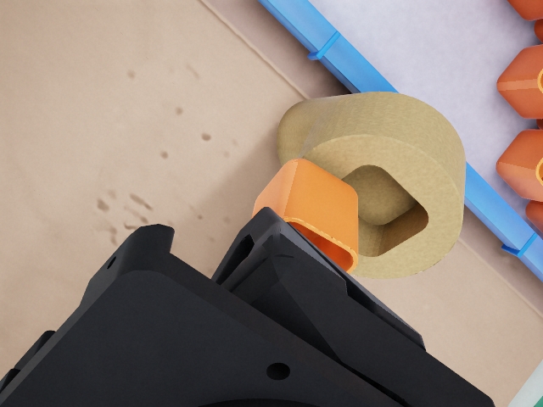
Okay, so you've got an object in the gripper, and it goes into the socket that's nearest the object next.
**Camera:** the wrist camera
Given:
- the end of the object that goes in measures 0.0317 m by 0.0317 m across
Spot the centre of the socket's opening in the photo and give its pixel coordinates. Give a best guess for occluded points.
(369, 213)
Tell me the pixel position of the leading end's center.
(306, 199)
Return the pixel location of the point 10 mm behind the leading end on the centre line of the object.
(304, 215)
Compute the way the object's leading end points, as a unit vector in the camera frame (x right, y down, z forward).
[0.12, -0.61, 0.78]
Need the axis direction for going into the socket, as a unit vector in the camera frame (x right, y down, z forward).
[0.28, -0.58, 0.77]
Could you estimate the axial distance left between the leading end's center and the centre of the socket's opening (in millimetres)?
3.4
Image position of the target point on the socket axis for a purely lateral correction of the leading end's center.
(368, 218)
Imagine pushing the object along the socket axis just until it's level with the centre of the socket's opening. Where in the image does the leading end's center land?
(308, 194)
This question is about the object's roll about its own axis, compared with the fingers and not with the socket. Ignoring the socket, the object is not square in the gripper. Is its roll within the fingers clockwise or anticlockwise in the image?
Anticlockwise
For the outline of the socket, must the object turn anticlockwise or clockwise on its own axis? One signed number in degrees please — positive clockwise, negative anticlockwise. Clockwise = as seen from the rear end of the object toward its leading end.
9
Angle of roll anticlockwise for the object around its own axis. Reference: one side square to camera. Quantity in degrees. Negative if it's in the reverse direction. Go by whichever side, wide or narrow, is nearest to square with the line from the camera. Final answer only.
-29
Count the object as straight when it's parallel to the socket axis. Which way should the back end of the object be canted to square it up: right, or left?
It should be canted left.
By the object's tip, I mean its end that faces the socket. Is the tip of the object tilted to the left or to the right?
The tip is tilted to the left.
